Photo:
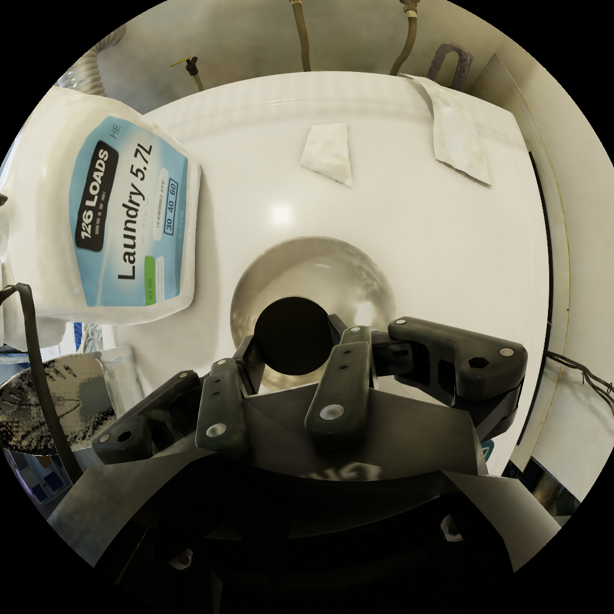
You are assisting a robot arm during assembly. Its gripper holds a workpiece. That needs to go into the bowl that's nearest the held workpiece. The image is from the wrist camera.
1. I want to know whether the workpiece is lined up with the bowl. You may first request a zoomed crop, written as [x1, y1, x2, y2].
[180, 130, 530, 480]
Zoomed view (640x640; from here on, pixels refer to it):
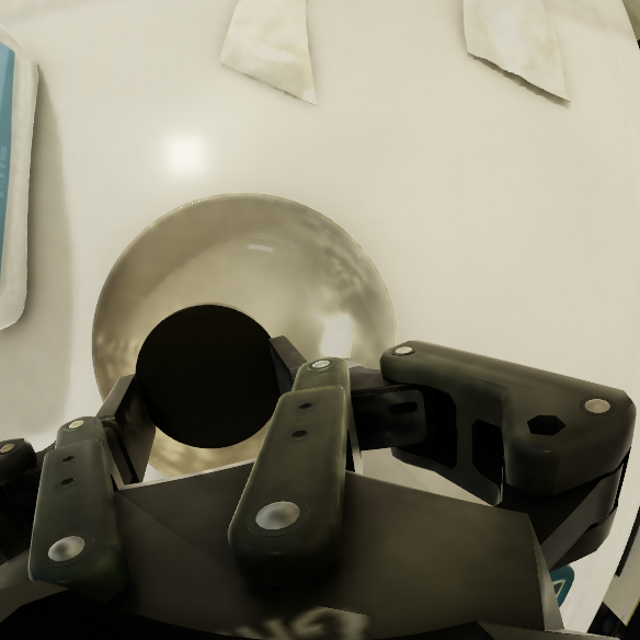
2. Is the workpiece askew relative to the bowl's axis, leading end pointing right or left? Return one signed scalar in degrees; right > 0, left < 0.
-7
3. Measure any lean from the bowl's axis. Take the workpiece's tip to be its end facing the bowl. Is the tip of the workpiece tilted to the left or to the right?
The tip is tilted to the left.
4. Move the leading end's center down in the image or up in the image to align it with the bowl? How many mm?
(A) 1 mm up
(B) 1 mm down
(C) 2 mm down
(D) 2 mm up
D
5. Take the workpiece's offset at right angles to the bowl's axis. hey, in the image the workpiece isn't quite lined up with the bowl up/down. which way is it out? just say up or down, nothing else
down
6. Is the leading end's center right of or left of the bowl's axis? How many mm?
left, 8 mm
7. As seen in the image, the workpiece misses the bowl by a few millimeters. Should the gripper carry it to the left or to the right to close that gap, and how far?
To the right, 8 mm
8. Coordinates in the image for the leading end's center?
(210, 370)
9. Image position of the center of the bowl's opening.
(241, 352)
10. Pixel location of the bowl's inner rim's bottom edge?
(240, 494)
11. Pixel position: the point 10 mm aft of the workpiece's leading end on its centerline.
(209, 376)
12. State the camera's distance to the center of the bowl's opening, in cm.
18.5 cm
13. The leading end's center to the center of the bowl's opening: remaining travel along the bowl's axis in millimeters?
Unclear when looking along the axis: probably 26 to 46 mm. A look from the side would help.
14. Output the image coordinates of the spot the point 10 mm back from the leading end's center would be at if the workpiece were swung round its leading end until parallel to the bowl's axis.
(205, 375)
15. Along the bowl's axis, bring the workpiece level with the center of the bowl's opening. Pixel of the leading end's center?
(222, 356)
